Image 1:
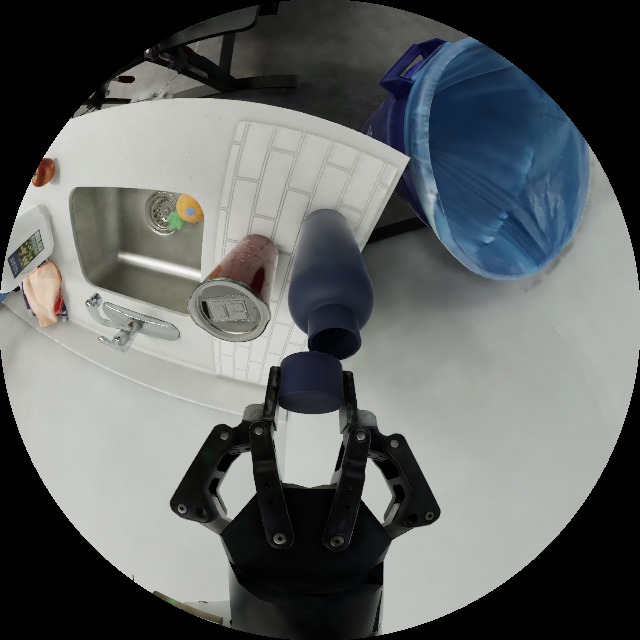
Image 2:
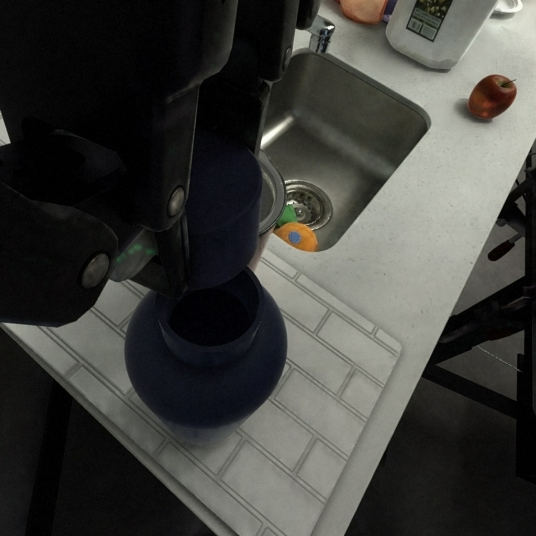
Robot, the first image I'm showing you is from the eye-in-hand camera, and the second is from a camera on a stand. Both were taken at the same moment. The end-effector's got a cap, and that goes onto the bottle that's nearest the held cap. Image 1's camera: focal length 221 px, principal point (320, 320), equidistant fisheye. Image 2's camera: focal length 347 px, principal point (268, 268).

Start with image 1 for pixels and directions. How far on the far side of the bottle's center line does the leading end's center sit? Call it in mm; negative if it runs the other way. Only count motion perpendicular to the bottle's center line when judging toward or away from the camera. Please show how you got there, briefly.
Image 1: leading end at (311, 367), bottle at (334, 344)
Image 2: leading end at (195, 235), bottle at (211, 299)
Let g be the gap along the axis, d the offset away from image 1's camera, and s the offset to the right in image 1
s ≈ -16.0 mm
In image 1 it looks 14.3 mm out along the axis: 0.76 g + 0.65 d + 0.05 s = 14.3
In image 2 it looks -6.5 mm across the axis (right is positive): -0.96 d - 0.29 s = -6.5
Solving: g = 9.9 mm, d = 11.6 mm
Answer: 11.6

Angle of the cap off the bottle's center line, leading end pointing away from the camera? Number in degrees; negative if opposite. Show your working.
Leading end at (311, 367)
20 mm back along its center line: (310, 394)
If it were straight, that would be at (310, 393)
The difference has a component of 1.5 px away from the camera
At about 0.73 px/mm, that's 1.5 / 0.73 = 2.1 mm
Its back end leans asin(2.1 / 20) = 6° that way, so its leading end points toward the camera
Answer: -6

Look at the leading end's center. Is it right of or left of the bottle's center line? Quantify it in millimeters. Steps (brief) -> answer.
Leading end at (311, 367), bottle at (334, 344)
Gap along the axis ≈ 9.8 mm
Pushed straight on, it lands at (311, 356)
Its miss has a component of 23.2 px left
Scale that way ≈ 1.45 px/mm
Offset = 23.2 / 1.45 = 16.0 mm
Answer: 16.0 mm left
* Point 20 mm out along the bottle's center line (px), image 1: (336, 369)
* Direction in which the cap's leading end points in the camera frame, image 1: [0.01, -0.75, 0.66]
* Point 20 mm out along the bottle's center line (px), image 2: (213, 271)
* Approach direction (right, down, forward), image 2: [-0.16, 0.48, 0.86]
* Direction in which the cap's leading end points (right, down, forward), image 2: [-0.07, 0.53, 0.85]
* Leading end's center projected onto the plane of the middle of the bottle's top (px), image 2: (196, 250)

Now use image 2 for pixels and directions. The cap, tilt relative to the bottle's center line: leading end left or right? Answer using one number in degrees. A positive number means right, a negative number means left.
5

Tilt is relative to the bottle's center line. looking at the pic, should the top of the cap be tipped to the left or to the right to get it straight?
right
